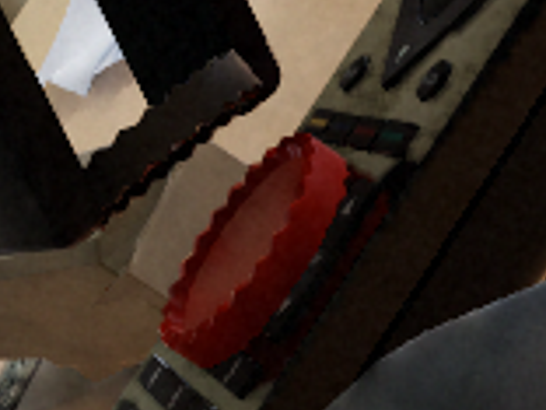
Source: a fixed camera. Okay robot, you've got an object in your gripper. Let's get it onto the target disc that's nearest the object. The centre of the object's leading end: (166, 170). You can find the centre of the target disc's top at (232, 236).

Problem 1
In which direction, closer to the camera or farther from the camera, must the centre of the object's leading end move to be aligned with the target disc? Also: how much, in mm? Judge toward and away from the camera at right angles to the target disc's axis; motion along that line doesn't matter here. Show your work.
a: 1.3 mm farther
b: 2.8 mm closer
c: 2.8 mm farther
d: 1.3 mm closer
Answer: Leading end at (166, 170), target disc at (232, 236)
Gap along the axis ≈ 11.5 mm
Pushed straight on, it lands at (237, 218)
Its miss has a component of 5.7 px farther from the camera
Scale that way ≈ 2.03 px/mm
Offset = 5.7 / 2.03 = 2.8 mm
Answer: b
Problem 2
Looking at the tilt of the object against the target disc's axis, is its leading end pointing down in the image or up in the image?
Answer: Down
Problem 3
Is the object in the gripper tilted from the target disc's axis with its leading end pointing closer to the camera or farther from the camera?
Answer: Closer
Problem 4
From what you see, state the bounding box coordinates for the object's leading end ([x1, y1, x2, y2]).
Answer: [68, 88, 265, 251]
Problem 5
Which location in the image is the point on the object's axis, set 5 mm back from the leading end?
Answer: (142, 140)
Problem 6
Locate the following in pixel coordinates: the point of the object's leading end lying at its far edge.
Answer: (165, 181)
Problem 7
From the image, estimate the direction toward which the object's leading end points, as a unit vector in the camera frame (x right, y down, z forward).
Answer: [0.63, 0.77, -0.02]
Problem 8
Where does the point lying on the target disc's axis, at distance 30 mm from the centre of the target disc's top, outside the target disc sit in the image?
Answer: (40, 107)
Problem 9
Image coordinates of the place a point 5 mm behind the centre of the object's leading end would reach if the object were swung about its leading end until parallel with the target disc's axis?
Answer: (135, 148)
